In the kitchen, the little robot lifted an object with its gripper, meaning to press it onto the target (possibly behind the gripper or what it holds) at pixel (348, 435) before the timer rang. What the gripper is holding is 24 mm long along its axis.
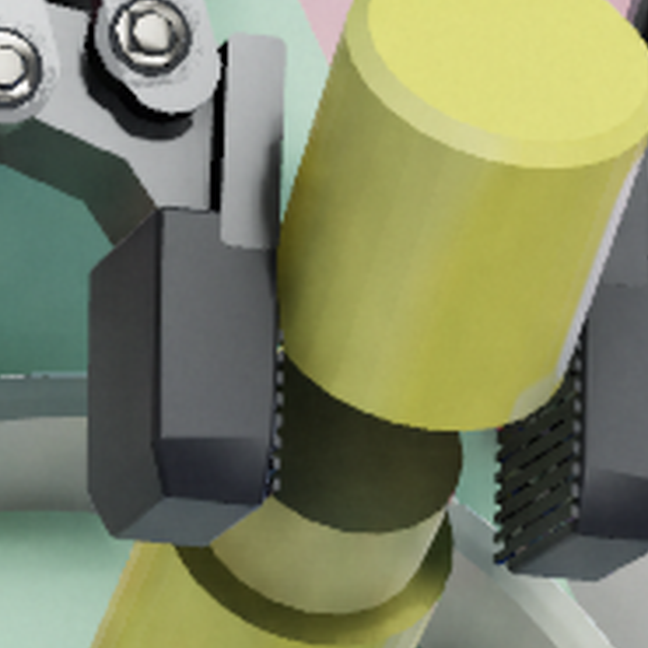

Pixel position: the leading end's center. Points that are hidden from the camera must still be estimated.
x=416, y=321
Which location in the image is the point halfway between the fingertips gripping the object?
x=388, y=573
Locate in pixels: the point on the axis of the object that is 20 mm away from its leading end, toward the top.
x=493, y=92
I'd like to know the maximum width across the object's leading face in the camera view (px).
315 px
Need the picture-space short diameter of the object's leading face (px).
201 px
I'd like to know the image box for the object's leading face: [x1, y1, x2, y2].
[262, 215, 568, 431]
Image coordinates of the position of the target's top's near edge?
x=308, y=521
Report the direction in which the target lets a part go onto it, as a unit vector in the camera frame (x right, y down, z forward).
[-0.29, 0.62, 0.72]
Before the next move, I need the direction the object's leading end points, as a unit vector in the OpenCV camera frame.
[-0.25, 0.75, 0.62]
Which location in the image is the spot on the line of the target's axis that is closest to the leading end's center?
x=414, y=294
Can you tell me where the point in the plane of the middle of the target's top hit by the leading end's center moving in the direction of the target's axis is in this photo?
x=350, y=462
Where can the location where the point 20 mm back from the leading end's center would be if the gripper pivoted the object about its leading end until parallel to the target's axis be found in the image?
x=505, y=130
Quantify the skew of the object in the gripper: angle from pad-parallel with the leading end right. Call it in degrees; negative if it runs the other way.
0
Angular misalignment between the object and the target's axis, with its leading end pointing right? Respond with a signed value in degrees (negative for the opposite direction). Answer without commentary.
5
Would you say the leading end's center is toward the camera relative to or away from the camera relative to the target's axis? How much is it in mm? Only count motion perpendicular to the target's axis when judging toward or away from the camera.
toward, 2.0 mm
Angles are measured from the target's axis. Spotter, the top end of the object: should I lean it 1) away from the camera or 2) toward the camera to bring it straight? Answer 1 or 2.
2
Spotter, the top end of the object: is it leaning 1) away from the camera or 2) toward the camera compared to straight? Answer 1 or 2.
1
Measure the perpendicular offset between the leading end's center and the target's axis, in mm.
2.2 mm
